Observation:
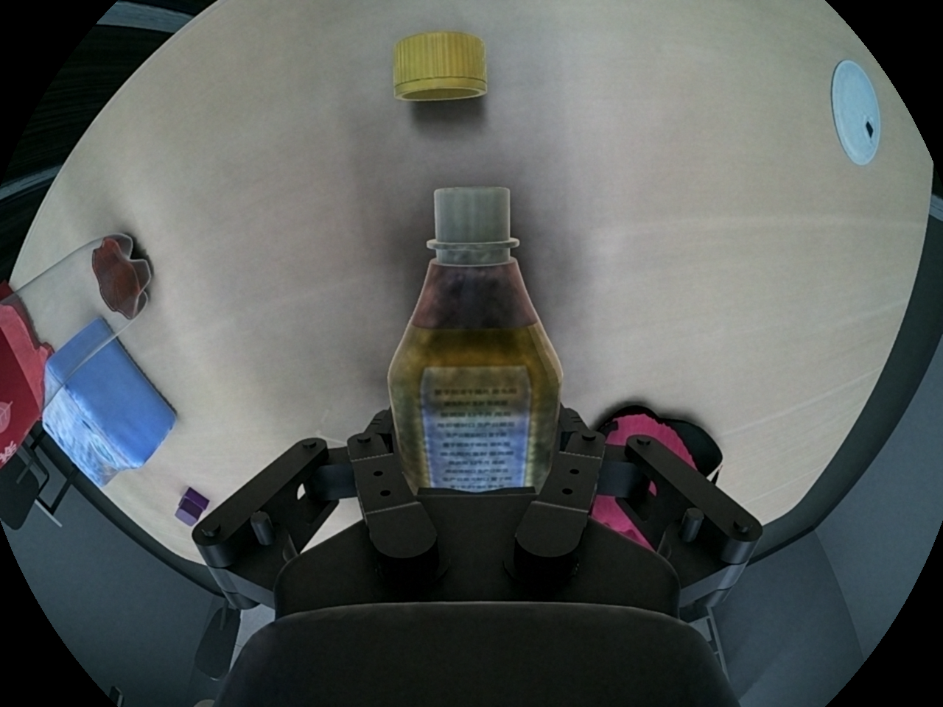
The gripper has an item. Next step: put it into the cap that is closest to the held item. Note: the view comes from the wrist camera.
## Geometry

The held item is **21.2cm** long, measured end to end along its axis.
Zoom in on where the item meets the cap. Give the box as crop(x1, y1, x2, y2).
crop(290, 50, 700, 460)
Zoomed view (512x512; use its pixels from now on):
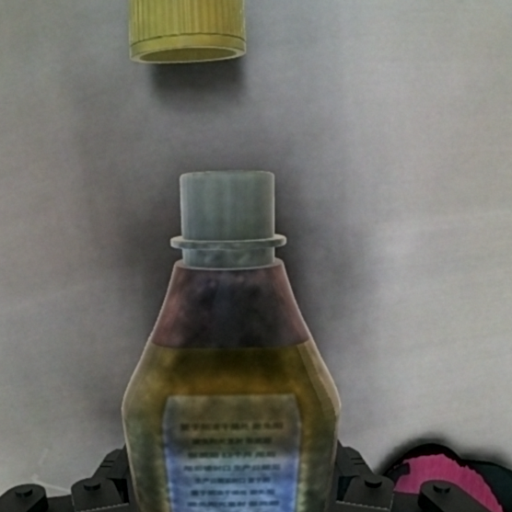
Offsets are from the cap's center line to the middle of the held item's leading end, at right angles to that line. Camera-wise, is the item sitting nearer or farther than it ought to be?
nearer
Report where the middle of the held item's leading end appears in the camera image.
(226, 173)
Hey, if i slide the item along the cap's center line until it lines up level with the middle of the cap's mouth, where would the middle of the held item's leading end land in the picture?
(223, 52)
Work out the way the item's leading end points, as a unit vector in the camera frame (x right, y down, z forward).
[-0.02, -0.91, -0.41]
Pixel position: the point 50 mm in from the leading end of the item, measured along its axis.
(230, 344)
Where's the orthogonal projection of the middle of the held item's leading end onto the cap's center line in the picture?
(193, 173)
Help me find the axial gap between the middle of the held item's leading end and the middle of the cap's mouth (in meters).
0.0342 m
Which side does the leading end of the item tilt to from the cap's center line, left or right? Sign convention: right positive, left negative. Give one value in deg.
1
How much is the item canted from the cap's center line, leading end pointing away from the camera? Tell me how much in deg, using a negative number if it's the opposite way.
11
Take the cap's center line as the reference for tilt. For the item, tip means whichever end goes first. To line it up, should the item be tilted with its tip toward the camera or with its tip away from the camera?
Tilt it 11° with its tip toward the camera.
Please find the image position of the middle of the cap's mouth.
(187, 55)
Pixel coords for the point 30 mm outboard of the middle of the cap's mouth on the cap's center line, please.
(192, 159)
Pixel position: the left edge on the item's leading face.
(179, 174)
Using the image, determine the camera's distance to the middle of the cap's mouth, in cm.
12.5 cm
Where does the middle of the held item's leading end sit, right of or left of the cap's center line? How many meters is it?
right, 0.0092 m
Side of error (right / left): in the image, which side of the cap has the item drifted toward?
Right
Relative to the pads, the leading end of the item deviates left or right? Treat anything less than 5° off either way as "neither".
neither
